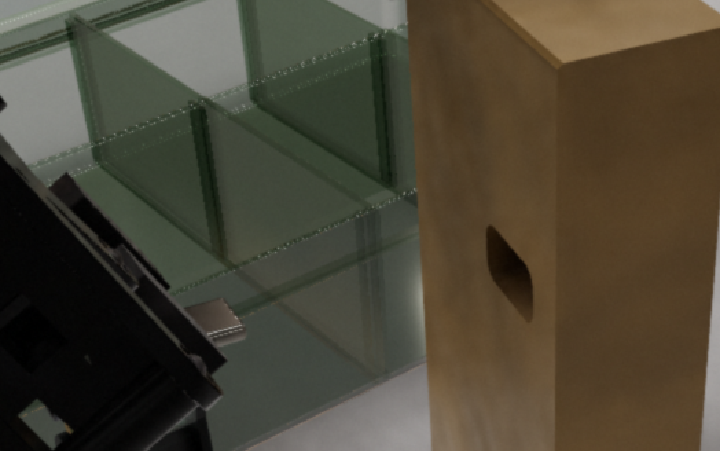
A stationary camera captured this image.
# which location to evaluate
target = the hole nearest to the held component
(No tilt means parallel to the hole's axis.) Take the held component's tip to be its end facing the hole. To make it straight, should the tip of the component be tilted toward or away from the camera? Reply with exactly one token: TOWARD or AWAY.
TOWARD
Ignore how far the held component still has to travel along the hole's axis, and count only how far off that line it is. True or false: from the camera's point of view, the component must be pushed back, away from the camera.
False
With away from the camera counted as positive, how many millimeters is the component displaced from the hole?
4 mm
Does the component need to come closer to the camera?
Yes.
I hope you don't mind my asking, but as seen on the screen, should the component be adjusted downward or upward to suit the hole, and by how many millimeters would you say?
Downward, 3 mm
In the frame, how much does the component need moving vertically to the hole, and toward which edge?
3 mm, toward the bottom edge
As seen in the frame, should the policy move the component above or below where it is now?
Below
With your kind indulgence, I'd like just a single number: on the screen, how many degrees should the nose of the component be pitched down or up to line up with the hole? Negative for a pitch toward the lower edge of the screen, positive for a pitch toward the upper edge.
-2°
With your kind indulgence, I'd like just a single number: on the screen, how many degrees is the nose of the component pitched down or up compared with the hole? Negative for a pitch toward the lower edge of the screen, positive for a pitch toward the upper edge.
+2°
